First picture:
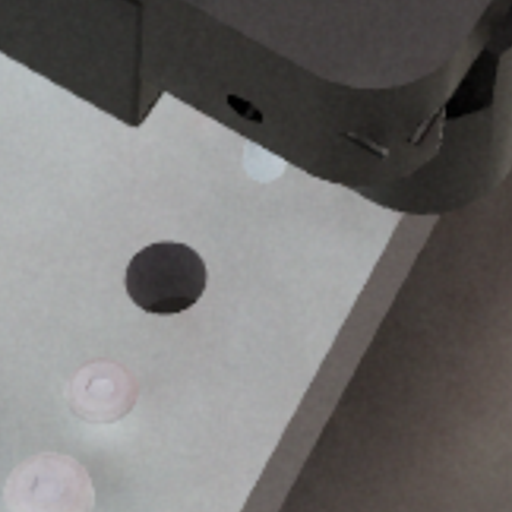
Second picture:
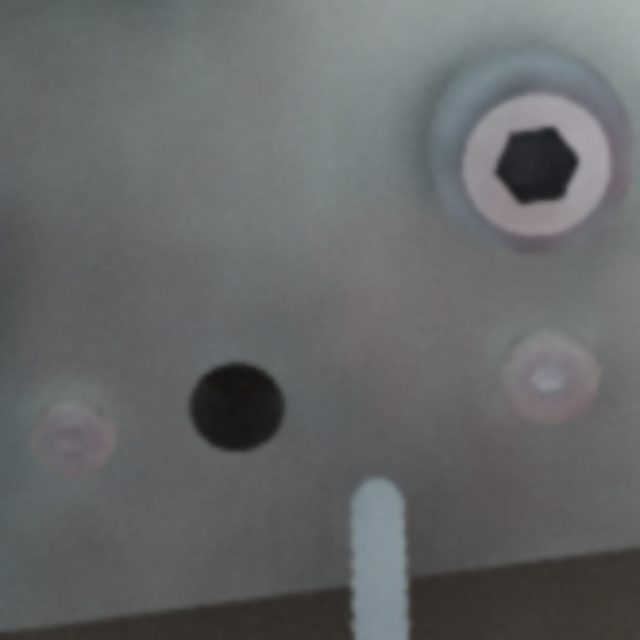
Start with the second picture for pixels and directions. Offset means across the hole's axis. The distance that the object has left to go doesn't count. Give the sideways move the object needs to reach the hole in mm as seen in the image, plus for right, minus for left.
-9.1 mm
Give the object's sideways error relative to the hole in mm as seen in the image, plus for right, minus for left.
+9.1 mm
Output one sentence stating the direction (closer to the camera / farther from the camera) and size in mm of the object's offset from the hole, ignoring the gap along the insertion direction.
The object is 2.9 mm farther from the camera.
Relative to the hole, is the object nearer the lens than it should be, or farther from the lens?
Farther
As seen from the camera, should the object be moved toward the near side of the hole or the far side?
near
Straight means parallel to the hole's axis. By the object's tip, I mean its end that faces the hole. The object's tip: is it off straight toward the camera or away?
Toward, by 11°.
